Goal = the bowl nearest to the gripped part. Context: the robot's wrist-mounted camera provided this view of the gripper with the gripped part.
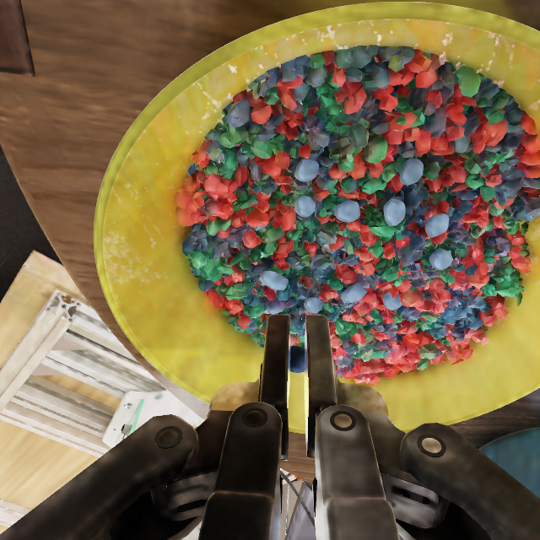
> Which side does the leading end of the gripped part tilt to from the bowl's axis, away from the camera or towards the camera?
Away
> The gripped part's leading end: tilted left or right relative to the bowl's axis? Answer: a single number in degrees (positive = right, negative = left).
-1
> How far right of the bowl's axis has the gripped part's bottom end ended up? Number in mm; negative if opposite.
-20.4
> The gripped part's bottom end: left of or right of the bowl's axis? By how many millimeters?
20.4 mm left
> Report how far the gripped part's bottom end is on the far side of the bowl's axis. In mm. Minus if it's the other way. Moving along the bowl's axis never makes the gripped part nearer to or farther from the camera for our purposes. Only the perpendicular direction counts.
+7.7
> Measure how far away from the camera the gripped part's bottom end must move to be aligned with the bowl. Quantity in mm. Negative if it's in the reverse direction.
-7.7
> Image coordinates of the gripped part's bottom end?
(296, 354)
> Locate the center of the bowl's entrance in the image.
(357, 298)
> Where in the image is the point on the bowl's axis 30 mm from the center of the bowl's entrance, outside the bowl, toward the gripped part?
(364, 370)
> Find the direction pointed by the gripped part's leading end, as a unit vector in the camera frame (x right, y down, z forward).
[0.06, -0.47, 0.88]
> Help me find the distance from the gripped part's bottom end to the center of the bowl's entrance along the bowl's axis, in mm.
17.3
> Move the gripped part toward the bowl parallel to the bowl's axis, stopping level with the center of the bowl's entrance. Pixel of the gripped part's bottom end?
(298, 315)
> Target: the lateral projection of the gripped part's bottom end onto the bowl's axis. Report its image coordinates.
(361, 337)
